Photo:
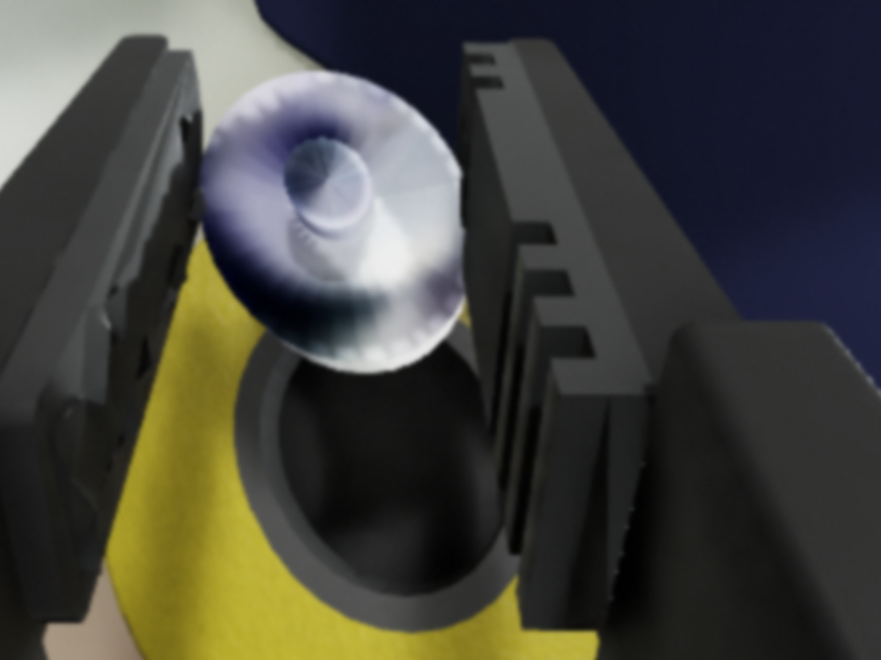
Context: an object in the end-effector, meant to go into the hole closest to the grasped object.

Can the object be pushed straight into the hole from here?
Not yet. Tilt the object's back end 6° to the left and 5° toward the top of the picture, pivoting on its leading end. Move the object 16.8 mm toward the bottom of the picture. Then push it straight in.
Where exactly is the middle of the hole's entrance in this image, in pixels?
(382, 444)
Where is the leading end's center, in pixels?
(344, 235)
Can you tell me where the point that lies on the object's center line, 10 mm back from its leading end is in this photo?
(341, 214)
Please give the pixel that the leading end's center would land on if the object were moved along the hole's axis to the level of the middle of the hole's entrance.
(374, 289)
